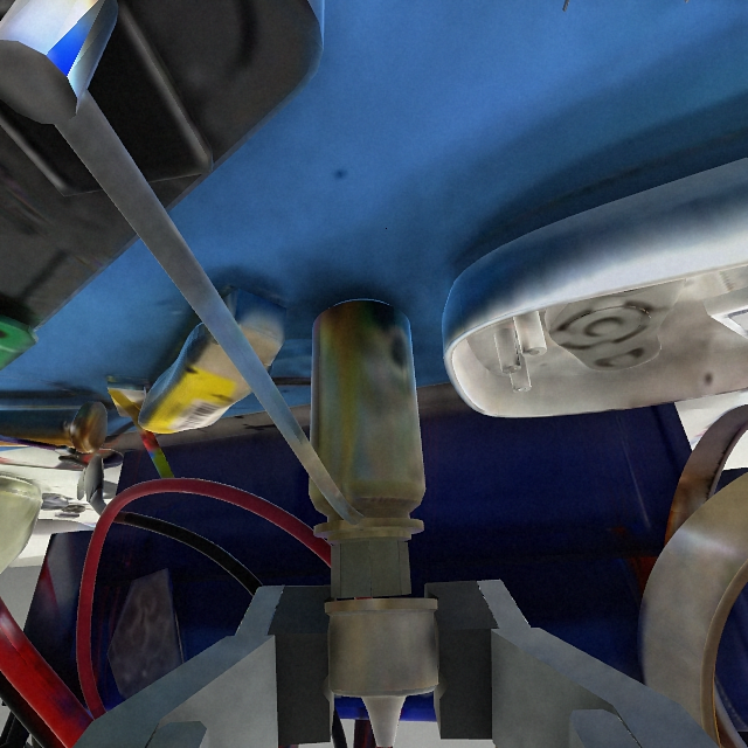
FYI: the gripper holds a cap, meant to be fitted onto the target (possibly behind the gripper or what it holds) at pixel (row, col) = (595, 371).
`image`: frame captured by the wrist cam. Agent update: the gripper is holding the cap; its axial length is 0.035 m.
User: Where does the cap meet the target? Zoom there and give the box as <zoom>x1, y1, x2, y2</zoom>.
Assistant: <zoom>290, 530, 490, 730</zoom>
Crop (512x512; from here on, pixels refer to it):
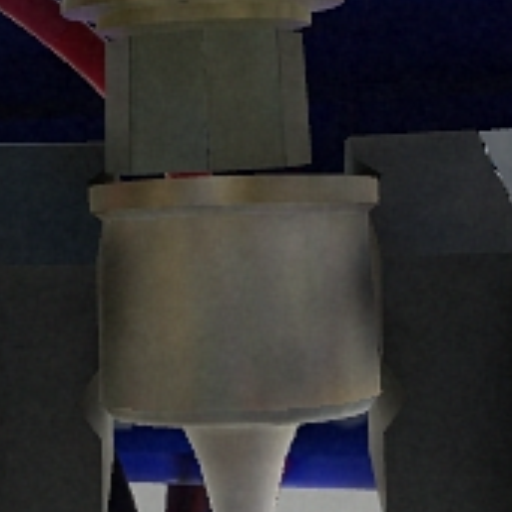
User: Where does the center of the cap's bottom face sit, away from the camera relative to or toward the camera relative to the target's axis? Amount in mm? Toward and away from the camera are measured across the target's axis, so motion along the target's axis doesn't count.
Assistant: Can't tell exactly from this view: somewhere between 15.0 mm toward and 11.0 mm away. I'd look again from closer, or from another side.
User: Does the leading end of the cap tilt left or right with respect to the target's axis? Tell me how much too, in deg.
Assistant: right, 1 deg
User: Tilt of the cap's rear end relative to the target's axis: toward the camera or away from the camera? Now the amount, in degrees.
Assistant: toward, 5 deg
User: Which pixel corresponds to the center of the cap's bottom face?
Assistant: (233,184)
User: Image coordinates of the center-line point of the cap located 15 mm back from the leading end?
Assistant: (241,460)
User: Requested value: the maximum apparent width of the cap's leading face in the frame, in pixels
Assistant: 289 px
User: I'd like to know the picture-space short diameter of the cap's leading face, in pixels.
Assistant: 16 px
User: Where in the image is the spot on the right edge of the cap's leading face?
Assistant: (376,180)
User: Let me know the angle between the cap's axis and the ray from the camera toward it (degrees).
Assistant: 87 deg
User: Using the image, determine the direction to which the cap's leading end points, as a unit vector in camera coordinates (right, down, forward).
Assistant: [-0.03, -0.86, 0.52]
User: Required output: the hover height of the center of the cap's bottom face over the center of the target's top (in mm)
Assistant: 1.1 mm
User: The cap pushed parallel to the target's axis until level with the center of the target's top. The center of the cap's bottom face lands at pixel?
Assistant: (232,166)
